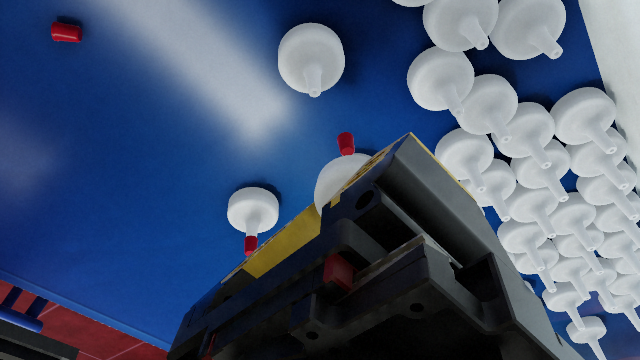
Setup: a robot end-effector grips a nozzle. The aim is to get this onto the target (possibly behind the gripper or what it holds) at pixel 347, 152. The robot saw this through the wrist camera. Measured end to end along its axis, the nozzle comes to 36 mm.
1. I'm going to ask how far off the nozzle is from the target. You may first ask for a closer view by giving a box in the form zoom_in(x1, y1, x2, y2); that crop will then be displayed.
zoom_in(270, 110, 400, 240)
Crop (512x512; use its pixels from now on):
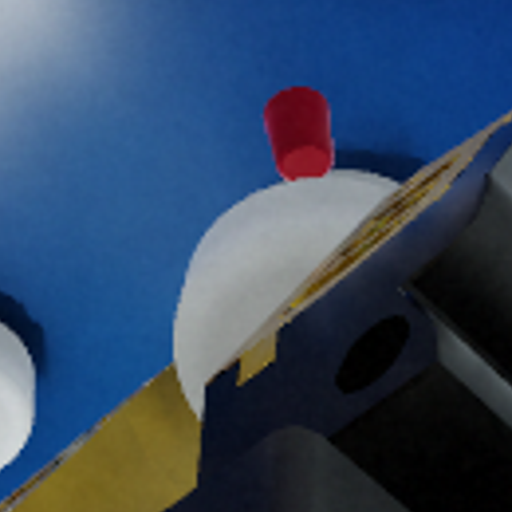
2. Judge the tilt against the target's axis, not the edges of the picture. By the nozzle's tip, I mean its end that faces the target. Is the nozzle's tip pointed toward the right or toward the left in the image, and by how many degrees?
Toward the right, 10°
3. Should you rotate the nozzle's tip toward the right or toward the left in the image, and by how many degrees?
Toward the left, 10°
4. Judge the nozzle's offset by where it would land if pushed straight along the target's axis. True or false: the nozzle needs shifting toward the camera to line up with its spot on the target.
False
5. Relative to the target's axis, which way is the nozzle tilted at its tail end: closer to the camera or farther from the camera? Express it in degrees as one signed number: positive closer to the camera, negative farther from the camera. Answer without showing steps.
12
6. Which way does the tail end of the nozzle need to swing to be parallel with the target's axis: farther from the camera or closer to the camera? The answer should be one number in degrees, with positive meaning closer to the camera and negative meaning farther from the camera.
-12
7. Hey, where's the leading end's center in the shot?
(332, 306)
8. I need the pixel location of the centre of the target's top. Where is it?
(305, 165)
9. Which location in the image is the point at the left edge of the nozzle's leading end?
(187, 318)
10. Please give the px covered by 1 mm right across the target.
8.3
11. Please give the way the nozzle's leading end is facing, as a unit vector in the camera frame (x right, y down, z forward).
[0.14, -0.53, 0.84]
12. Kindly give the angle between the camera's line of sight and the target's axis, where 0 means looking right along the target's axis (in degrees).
39°
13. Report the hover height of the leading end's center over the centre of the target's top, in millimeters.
27 mm
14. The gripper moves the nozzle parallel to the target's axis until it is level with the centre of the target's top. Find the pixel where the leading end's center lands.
(304, 153)
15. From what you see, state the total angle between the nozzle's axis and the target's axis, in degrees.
15°
